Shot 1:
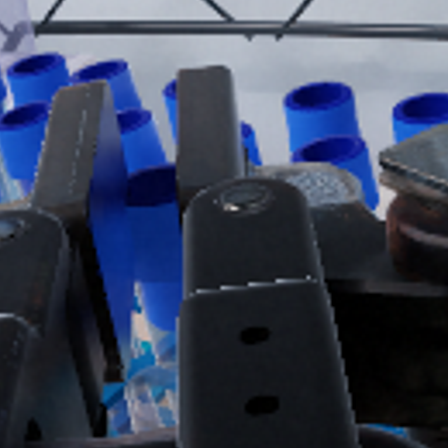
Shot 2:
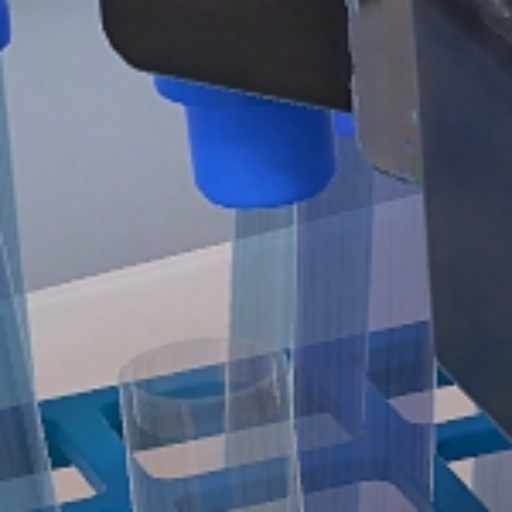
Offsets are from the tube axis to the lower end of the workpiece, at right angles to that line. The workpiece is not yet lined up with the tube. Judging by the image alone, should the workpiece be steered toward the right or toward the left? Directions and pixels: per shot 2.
Toward the left
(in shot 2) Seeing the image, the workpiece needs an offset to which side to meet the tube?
The left
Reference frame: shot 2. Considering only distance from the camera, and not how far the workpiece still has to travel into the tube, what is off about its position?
It is too far from the camera
